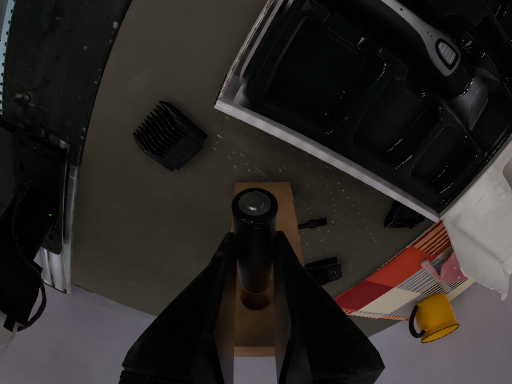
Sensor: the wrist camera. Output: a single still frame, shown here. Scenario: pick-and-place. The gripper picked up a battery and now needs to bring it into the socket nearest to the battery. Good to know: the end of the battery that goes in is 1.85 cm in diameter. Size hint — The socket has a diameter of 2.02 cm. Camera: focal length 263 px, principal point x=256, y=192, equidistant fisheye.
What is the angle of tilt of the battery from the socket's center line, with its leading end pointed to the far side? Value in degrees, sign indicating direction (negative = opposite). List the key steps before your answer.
If it were straight, the battery would be seen about 31° from end-on
It's seen about 26° from end-on
Its back end leans 31 - 26 = 5° to the near side, so its leading end points to the far side
=> 5
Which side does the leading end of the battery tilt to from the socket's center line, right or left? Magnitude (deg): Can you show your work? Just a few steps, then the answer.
Leading end at x=255, y=280
50 mm back along its center line: x=255, y=229
If it were straight, that would be at x=255, y=222
The difference has a component of 0.1 px left
At about 2.28 px/mm, that's 0.1 / 2.28 = 0.0 mm
Its back end leans asin(0.0 / 50) = 0° that way
=> 0°
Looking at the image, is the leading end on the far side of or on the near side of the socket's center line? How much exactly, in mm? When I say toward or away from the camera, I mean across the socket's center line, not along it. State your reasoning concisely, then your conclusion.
Leading end at x=255, y=280, socket at x=256, y=296
Gap along the axis ≈ 17.6 mm
Pushed straight in, it lands at x=255, y=293
Its miss has a component of 2.3 px to the far side
Scale that way ≈ 1.36 px/mm
Offset = 2.3 / 1.36 = 1.7 mm
=> far side, 1.7 mm
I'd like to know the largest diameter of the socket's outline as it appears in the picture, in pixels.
31 px
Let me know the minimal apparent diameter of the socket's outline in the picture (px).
27 px
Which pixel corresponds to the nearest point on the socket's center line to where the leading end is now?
x=255, y=282
